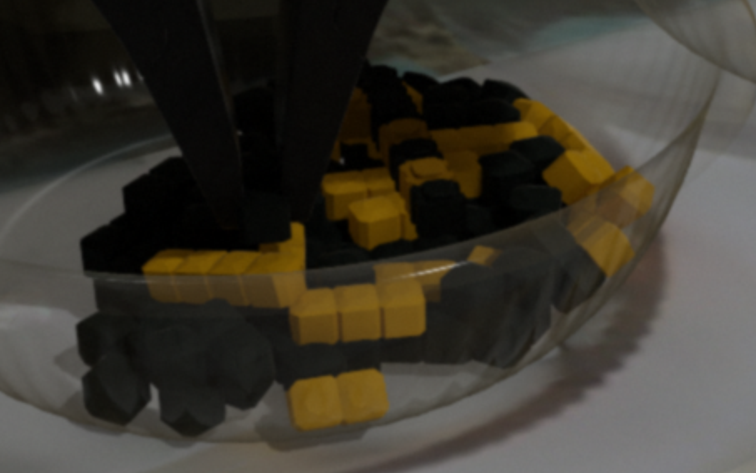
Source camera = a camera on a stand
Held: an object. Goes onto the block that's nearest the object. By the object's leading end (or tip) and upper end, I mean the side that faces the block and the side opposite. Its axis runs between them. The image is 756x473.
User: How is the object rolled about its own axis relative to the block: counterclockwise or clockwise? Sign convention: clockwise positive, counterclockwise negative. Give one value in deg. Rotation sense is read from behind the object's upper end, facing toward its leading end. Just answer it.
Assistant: -3
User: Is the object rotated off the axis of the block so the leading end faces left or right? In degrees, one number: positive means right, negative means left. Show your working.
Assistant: Leading end at (264, 214)
10 mm back along its center line: (259, 157)
If it were straight, that would be at (261, 161)
The difference has a component of 1.1 px left
At about 6.19 px/mm, that's 1.1 / 6.19 = 0.2 mm
Its upper end leans asin(0.2 / 10) = 1° that way, so its leading end points right
Final answer: +1
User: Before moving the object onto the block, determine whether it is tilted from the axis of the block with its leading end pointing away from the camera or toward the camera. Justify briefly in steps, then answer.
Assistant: Leading end at (264, 214)
10 mm back along its center line: (259, 157)
If it were straight, that would be at (261, 161)
The difference has a component of 3.6 px away from the camera
At about 3.01 px/mm, that's 3.6 / 3.01 = 1.2 mm
Its upper end leans asin(1.2 / 10) = 7° that way, so its leading end points toward the camera
Final answer: Toward
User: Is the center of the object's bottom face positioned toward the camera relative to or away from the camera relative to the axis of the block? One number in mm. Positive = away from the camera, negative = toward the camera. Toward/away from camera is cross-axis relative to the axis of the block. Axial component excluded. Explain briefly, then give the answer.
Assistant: Leading end at (264, 214), block at (280, 240)
Gap along the axis ≈ 7.0 mm
Pushed straight on, it lands at (267, 250)
Its miss has a component of 8.9 px toward the camera
Scale that way ≈ 3.18 px/mm
Offset = 8.9 / 3.18 = 2.8 mm
Final answer: -2.8
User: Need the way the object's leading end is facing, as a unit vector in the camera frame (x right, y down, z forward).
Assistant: [0.09, 0.92, 0.38]
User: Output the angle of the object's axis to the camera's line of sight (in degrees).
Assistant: 66°
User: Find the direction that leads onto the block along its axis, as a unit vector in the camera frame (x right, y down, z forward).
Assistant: [0.07, 0.87, 0.49]
